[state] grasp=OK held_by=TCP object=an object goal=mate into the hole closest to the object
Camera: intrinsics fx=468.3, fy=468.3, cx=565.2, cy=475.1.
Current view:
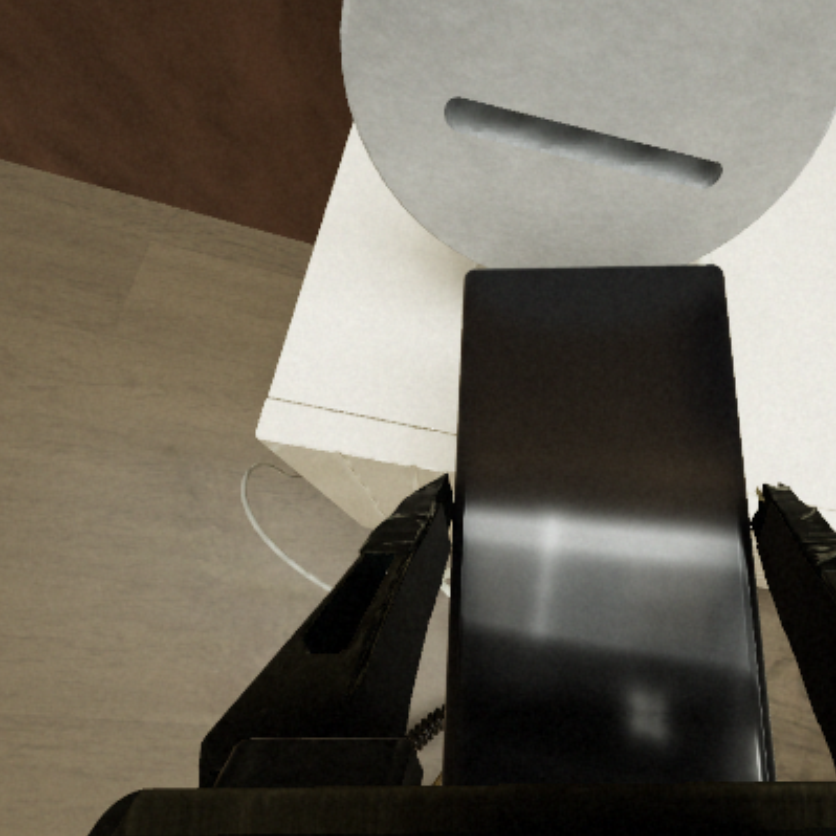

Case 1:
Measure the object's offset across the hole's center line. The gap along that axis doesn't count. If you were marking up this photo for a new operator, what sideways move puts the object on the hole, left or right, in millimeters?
Right, 1 mm
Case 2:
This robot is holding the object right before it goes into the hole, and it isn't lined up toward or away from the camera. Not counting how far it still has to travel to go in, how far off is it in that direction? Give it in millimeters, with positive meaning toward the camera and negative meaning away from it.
-18 mm
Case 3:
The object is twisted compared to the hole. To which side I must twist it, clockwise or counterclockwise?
Clockwise
